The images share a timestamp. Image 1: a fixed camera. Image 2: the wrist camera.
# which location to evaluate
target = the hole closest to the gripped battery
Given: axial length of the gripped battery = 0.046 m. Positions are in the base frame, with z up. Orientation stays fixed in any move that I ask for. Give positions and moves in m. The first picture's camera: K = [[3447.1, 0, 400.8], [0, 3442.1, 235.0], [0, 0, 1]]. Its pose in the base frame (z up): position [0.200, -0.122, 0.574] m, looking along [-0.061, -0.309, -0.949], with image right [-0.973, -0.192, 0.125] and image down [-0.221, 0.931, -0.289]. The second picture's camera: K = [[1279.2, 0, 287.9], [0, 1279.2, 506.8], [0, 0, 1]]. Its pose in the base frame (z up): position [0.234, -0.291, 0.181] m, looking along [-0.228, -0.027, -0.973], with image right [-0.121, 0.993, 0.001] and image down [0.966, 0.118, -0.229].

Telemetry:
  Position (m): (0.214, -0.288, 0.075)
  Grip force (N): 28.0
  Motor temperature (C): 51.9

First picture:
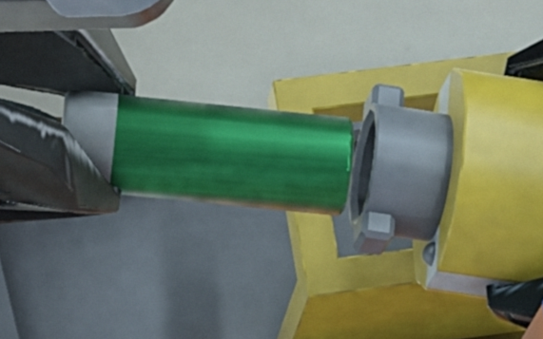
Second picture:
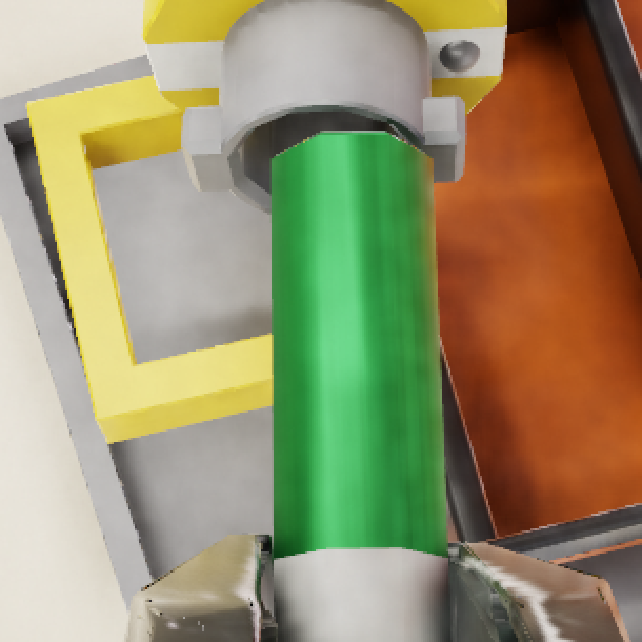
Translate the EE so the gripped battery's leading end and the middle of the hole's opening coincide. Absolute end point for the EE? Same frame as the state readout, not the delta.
(0.212, -0.290, 0.070)
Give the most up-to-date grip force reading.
28.0 N
